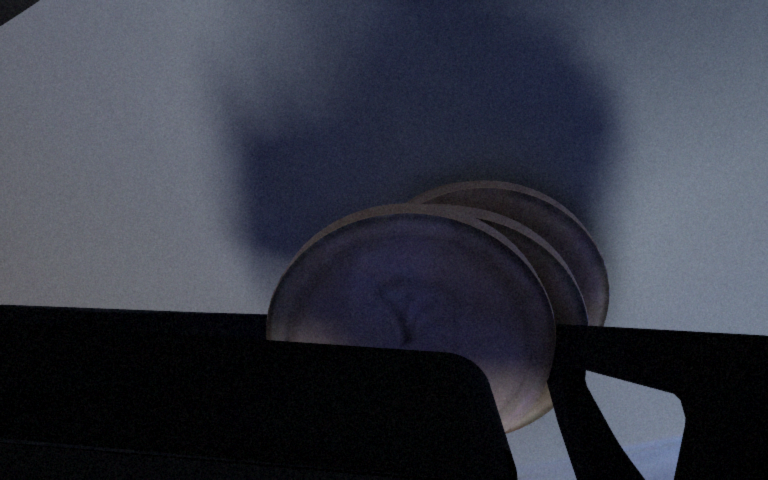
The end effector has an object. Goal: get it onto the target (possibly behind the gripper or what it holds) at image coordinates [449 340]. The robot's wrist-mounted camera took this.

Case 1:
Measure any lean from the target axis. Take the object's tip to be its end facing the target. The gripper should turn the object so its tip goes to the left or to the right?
So the tip goes to the right.
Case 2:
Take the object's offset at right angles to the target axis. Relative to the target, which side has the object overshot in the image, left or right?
Left
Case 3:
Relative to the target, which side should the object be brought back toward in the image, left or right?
Right
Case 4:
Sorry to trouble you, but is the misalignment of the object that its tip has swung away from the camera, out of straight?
Yes
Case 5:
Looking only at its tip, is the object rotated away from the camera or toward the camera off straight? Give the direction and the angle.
Away from the camera, 2°
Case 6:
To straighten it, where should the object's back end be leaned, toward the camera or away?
It should be leaned away from the camera.
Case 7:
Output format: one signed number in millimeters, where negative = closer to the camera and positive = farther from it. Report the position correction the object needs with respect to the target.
3.4
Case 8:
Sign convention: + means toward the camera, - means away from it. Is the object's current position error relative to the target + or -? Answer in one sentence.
The error is +.
